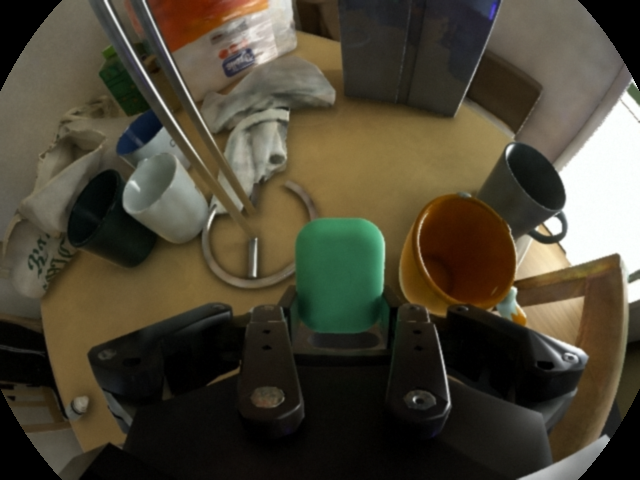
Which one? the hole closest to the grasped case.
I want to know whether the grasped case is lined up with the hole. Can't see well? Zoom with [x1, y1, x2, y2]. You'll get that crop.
[140, 80, 460, 400]
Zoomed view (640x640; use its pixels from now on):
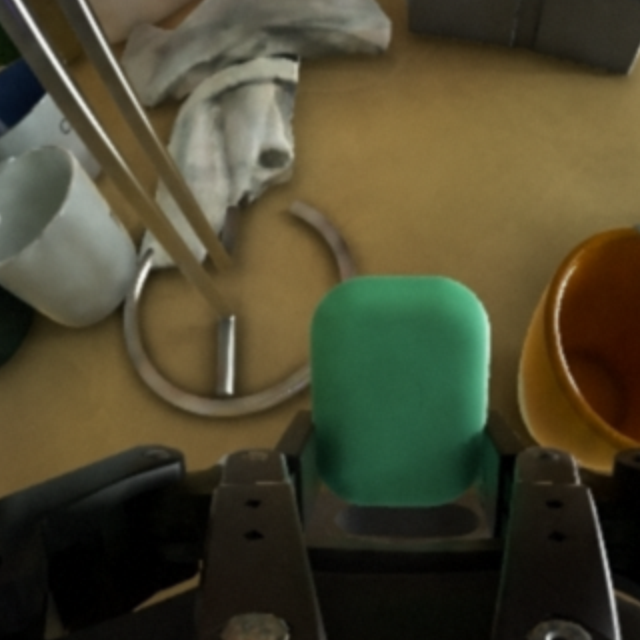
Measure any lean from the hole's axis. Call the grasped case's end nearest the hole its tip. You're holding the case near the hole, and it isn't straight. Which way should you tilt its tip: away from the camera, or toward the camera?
toward
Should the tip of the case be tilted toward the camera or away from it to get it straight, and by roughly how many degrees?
Toward the camera, 3°
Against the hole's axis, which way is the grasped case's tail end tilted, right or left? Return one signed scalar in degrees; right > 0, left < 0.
0
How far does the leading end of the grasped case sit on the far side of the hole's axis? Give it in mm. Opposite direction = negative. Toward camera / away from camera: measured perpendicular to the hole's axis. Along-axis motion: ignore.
-25.7
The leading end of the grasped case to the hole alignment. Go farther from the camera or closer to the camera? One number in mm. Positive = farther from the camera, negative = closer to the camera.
+25.7
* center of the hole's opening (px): (407, 519)
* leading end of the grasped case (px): (397, 501)
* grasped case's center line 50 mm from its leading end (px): (399, 318)
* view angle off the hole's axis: 63°
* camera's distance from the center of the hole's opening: 16.7 cm
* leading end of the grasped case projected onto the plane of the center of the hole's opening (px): (395, 558)
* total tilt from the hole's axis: 3°
